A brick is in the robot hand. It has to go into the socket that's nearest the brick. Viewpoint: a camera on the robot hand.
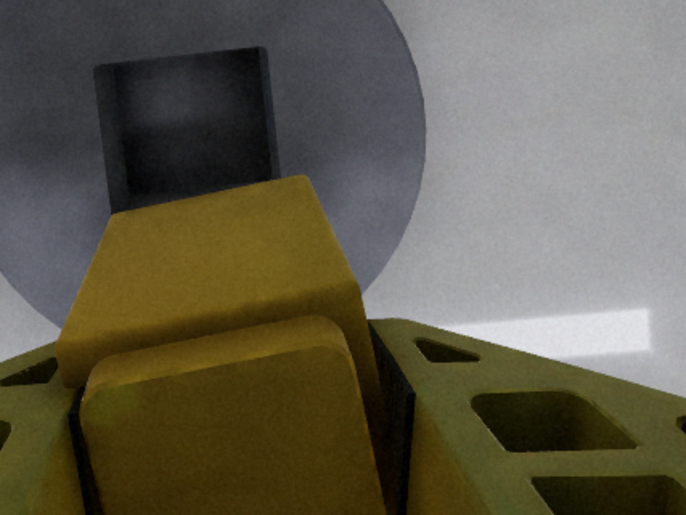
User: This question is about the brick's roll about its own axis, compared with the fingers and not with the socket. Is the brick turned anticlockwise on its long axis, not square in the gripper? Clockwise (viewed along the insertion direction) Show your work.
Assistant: Across its leading end, its midline runs from [131, 309] to [328, 268]
Square in the fingers, that would run from [128, 292] to [330, 285]
So it's rolled about 10° anticlockwise
So: Yes
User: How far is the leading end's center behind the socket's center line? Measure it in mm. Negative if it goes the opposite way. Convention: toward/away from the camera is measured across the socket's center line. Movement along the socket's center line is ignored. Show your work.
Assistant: Leading end at [229, 288], socket at [189, 141]
Gap along the axis ≈ 24.9 mm
Pushed straight in, it lands at [225, 234]
Its miss has a component of 92.6 px away from the viewer
Scale that way ≈ 5.08 px/mm
Offset = 92.6 / 5.08 = 18.2 mm
So: +18.2
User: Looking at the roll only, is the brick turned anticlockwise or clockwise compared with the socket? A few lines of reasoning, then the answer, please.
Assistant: Across its leading end, its midline runs from [131, 309] to [328, 268]
Matched to the socket, that would run from [129, 299] to [329, 278]
So it's rolled about 6° anticlockwise
So: Anticlockwise
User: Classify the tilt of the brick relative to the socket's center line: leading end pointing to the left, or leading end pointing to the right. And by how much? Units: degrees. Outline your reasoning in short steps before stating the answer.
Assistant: Leading end at [229, 288]
30 mm back along its center line: [234, 405]
If it were straight, that would be at [237, 400]
The difference has a component of 2.6 px to the left
At about 8.72 px/mm, that's 2.6 / 8.72 = 0.3 mm
Its back end leans asin(0.3 / 30) = 1° that way, so its leading end points to the right
So: Right, 1°
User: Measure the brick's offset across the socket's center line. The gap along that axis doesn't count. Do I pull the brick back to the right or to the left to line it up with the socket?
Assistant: left
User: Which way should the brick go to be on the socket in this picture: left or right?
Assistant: left
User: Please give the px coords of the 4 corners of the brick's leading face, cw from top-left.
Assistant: [108, 214], [307, 172], [348, 362], [153, 401]
